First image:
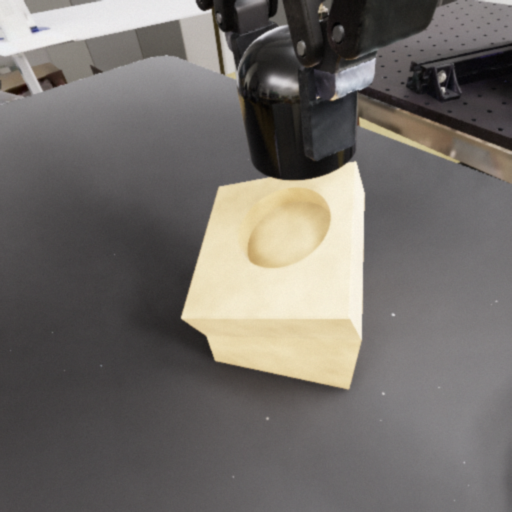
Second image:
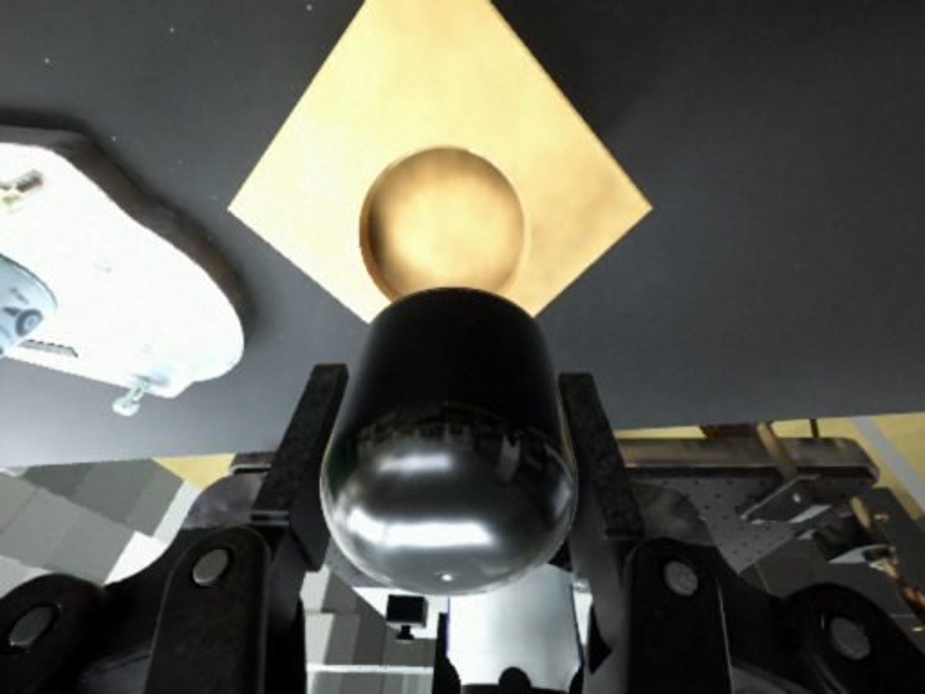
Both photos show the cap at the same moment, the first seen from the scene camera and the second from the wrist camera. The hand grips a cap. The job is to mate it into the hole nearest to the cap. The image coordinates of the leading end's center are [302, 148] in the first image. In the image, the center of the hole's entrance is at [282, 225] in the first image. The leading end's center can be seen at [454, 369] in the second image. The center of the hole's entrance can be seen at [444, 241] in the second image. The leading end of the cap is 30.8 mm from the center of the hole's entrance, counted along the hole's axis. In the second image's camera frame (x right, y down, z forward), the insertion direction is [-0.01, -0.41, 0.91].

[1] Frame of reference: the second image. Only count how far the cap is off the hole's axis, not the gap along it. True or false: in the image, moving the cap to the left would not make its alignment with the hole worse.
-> True

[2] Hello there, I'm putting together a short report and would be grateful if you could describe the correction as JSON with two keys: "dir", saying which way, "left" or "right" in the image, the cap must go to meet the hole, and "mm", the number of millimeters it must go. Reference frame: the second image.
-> {"dir": "left", "mm": 6}

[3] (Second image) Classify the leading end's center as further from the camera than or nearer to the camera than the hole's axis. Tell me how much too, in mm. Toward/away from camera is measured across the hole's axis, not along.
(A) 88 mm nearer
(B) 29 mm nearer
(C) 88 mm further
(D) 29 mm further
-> D

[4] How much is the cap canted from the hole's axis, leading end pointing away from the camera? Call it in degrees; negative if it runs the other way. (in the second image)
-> -15

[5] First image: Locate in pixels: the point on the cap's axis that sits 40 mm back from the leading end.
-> [294, 64]

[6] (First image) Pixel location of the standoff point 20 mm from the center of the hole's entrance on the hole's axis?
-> [268, 202]

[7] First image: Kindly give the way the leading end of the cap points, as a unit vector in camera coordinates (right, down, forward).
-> [0.18, 0.65, 0.73]

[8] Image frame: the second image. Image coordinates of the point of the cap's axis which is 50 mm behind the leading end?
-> [446, 562]

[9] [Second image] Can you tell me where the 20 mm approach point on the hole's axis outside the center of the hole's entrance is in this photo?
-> [442, 253]

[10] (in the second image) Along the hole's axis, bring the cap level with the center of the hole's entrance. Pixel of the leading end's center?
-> [456, 328]

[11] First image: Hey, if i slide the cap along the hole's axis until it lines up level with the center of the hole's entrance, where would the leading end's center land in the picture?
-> [318, 188]
